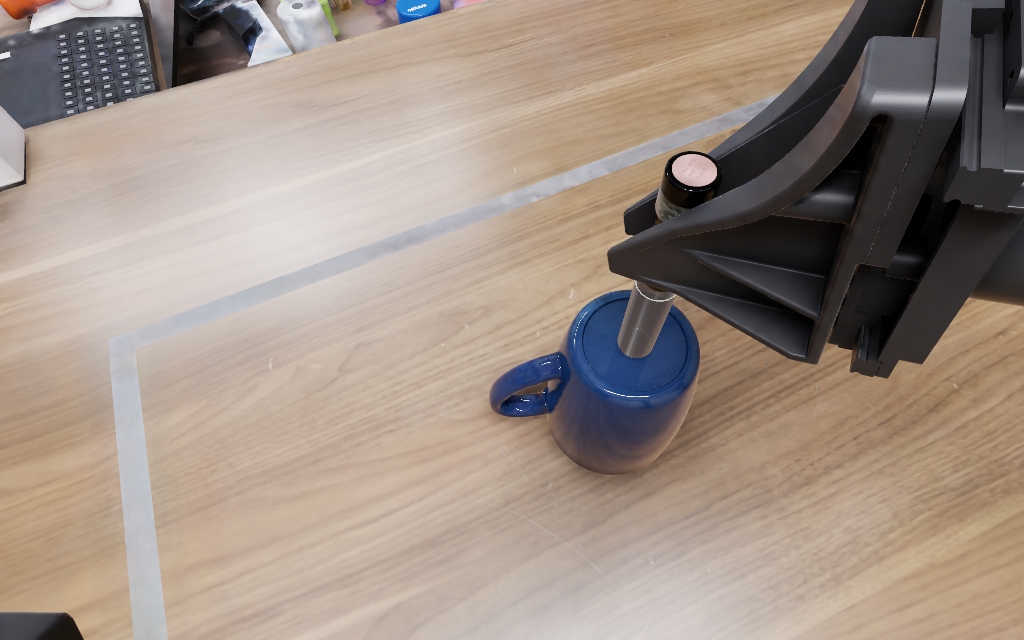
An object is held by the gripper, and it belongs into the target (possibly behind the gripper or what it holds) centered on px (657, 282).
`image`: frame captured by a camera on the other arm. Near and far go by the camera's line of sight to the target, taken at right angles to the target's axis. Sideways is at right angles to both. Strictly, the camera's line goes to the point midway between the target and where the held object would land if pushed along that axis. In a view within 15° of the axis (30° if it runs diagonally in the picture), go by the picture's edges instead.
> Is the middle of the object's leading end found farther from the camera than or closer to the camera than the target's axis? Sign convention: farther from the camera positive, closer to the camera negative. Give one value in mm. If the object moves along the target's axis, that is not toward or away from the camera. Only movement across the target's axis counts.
-2.1
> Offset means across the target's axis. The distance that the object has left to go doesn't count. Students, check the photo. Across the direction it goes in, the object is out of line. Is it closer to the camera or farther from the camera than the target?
Closer
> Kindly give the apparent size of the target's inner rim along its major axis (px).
43 px
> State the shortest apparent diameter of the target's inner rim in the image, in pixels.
34 px
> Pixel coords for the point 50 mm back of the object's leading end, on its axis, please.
[687, 192]
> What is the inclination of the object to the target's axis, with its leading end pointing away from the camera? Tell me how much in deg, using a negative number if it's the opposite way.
0
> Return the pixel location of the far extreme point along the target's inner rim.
[663, 266]
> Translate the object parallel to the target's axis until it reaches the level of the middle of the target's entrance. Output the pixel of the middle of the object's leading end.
[657, 286]
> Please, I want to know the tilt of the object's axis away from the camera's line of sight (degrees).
36°
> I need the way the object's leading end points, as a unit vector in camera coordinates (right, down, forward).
[0.05, 0.50, 0.86]
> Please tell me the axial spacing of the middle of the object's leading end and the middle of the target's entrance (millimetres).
7.4 mm
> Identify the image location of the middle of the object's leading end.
[660, 276]
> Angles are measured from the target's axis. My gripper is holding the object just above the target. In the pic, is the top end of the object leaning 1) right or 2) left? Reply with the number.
2
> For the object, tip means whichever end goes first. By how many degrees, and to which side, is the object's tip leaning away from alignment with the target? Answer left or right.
2 degrees, right
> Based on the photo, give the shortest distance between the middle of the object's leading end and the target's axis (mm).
2.2 mm
